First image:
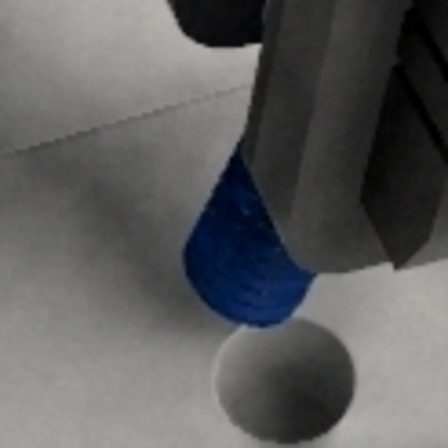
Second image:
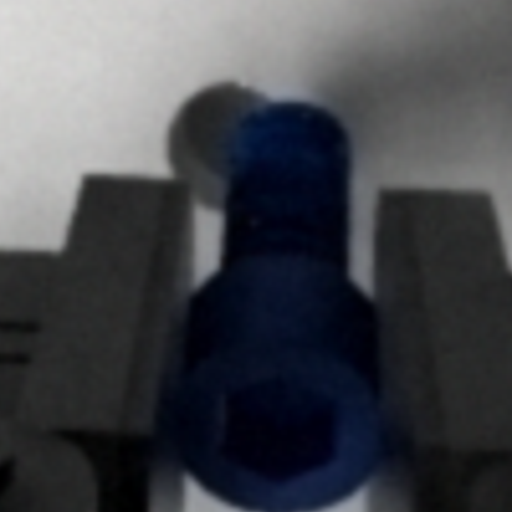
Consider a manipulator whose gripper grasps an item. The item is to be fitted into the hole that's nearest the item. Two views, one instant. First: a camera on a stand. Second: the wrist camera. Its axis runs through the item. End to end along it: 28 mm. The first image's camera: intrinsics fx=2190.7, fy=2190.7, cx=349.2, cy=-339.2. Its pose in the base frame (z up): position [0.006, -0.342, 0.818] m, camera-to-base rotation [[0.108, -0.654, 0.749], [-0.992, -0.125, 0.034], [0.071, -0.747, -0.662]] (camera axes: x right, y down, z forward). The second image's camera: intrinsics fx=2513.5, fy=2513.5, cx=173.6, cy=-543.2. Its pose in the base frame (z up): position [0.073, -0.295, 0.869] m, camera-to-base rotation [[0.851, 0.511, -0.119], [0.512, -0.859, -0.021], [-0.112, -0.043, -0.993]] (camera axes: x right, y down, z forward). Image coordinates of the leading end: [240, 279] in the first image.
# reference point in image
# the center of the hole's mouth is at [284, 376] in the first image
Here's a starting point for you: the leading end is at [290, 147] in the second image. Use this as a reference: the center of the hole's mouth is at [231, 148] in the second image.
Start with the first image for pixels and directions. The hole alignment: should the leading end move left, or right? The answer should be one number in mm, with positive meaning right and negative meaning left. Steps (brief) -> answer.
Leading end at [240, 279], hole at [284, 376]
Gap along the axis ≈ 5.5 mm
Pushed straight in, it lands at [237, 326]
Its miss has a component of 51.3 px left
Scale that way ≈ 15.41 px/mm
Offset = 51.3 / 15.41 = 3.3 mm
So: +3.3
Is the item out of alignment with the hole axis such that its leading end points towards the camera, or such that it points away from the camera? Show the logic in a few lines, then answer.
Leading end at [240, 279]
10 mm back along its center line: [298, 170]
If it were straight, that would be at [246, 186]
The difference has a component of 27.1 px away from the camera
At about 13.72 px/mm, that's 27.1 / 13.72 = 2.0 mm
Its rear end leans asin(2.0 / 10) = 12° that way, so its leading end points towards the camera
So: Towards
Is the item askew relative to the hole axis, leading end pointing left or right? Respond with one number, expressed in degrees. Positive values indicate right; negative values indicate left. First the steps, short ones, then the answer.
Leading end at [240, 279]
10 mm back along its center line: [298, 170]
If it were straight, that would be at [246, 186]
The difference has a component of 50.1 px right
At about 16.33 px/mm, that's 50.1 / 16.33 = 3.1 mm
Its rear end leans asin(3.1 / 10) = 18° that way, so its leading end points left
So: -18
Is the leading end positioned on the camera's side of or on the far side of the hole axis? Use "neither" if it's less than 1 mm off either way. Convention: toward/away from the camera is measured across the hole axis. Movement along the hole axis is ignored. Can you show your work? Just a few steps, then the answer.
The first image: leading end at [240, 279], hole at [284, 376]
The second image: leading end at [290, 147], hole at [231, 148]
Let g be the gap along the axis, d the offset away from the first image's camera, and s the offset to the right in the first image
s ≈ -3.3 mm
In the first image it looks 5.6 mm out along the axis: 0.51 g + 0.86 d + 0.02 s = 5.6
In the second image it looks 3.7 mm across the axis (right is positive): 0.99 d - 0.1 s = 3.7
Solving: g = 5.4 mm, d = 3.4 mm
So: Far side
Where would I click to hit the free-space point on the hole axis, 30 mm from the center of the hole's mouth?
[312, 88]
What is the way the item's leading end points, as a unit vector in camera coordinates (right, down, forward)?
[-0.38, 0.80, 0.46]
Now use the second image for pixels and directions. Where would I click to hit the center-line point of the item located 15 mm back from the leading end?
[284, 286]
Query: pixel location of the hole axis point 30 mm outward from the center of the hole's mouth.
[185, 265]
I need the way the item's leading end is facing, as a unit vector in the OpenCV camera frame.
[0.07, -0.32, 0.94]
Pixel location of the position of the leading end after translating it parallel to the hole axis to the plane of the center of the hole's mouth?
[295, 129]
